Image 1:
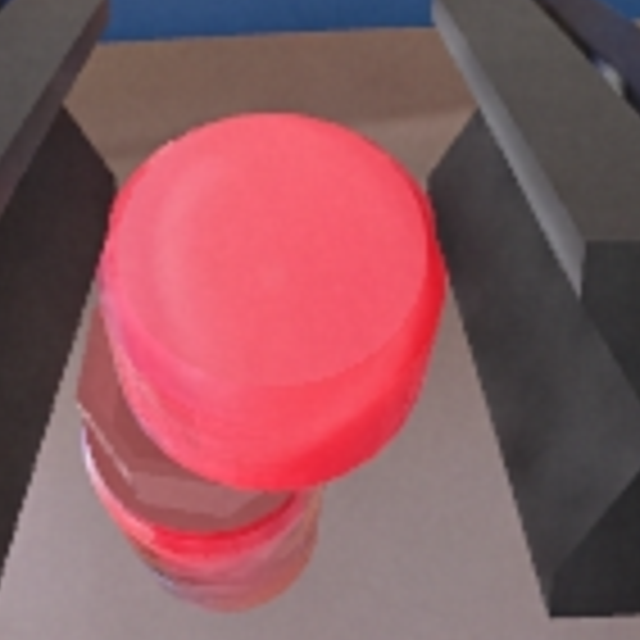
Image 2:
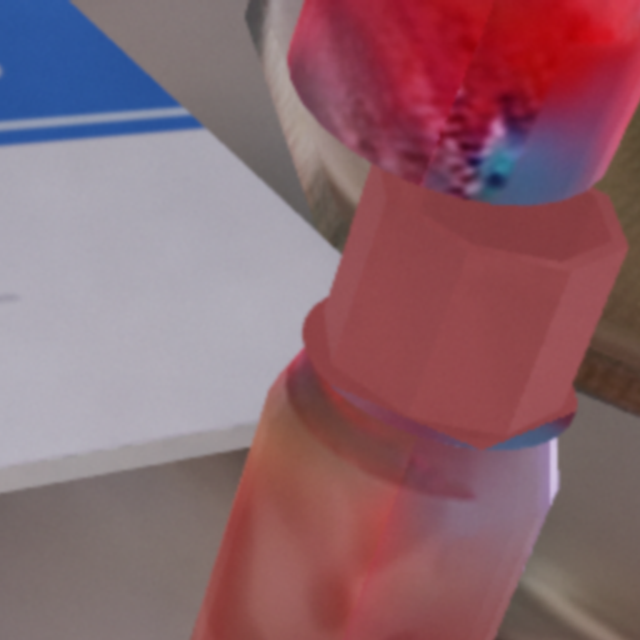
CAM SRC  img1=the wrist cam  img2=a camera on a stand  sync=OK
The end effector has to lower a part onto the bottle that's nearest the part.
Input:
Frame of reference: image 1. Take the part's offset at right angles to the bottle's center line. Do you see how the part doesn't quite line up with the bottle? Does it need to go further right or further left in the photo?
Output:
It needs to go further left.

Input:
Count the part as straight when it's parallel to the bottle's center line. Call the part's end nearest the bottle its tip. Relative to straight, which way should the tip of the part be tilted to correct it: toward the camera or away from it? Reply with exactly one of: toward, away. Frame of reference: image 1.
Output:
away

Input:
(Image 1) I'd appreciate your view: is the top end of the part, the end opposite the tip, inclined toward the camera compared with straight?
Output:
No

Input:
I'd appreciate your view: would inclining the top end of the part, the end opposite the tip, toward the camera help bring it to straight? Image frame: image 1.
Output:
Yes
